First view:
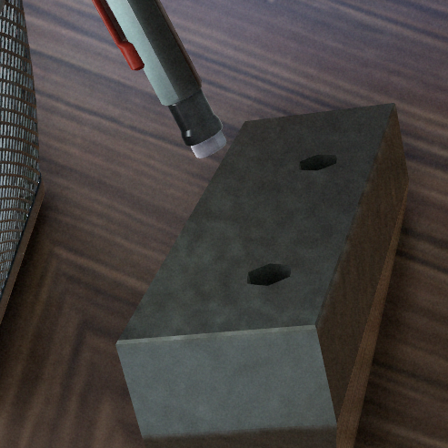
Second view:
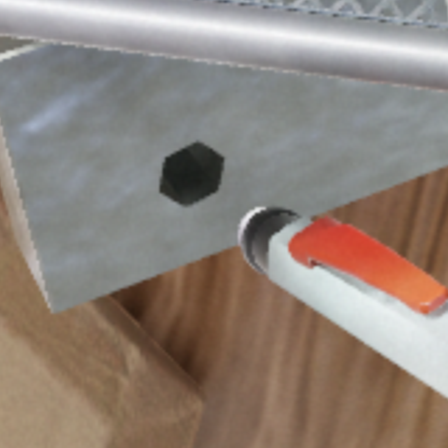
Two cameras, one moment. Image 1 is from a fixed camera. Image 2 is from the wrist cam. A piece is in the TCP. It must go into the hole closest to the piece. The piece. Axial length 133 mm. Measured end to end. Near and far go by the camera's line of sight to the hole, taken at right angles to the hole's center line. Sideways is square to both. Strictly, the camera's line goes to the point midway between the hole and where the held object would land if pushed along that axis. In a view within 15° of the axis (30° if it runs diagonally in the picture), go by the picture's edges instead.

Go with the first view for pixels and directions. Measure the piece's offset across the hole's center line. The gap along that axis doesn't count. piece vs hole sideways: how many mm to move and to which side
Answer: 5 mm, right
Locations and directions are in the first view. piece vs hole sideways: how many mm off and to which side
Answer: 5 mm, left
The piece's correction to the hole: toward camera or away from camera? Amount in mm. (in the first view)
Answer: Toward camera, 2 mm.
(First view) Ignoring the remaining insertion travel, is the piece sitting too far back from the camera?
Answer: Yes.
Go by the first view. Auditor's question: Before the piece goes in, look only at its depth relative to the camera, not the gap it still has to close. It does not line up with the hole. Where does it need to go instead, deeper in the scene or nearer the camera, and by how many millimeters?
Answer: Nearer the camera, 2 mm
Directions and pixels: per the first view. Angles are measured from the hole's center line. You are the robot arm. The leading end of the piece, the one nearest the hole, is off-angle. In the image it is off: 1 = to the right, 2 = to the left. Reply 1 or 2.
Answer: 1
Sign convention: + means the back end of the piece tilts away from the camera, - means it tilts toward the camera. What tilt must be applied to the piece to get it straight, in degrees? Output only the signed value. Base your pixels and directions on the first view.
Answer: -8.0
